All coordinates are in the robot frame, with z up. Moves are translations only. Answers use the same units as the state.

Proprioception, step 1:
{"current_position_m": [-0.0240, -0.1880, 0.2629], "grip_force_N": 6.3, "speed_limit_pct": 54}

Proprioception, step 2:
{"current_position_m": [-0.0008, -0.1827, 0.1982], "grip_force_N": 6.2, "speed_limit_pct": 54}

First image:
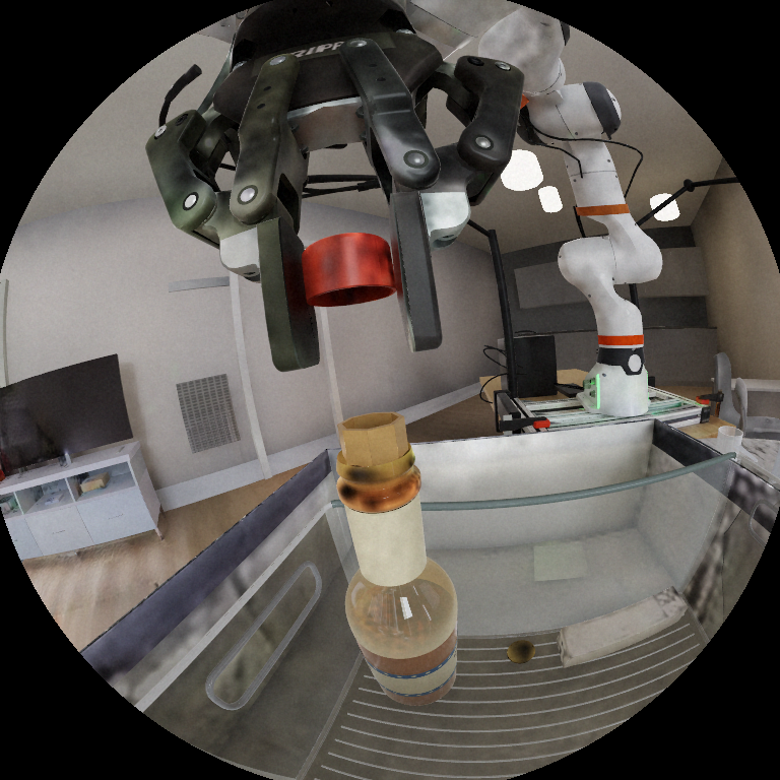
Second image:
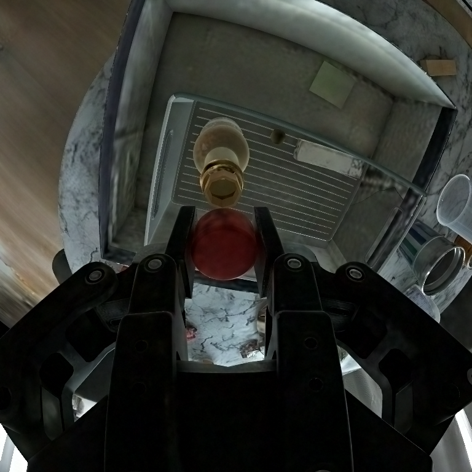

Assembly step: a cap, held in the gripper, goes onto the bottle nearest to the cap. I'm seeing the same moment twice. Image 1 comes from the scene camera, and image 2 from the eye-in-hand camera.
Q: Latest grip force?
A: 6.2 N
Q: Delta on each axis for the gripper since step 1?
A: [0.0232, 0.0053, -0.0647]
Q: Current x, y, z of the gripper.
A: [-0.0008, -0.1827, 0.1982]
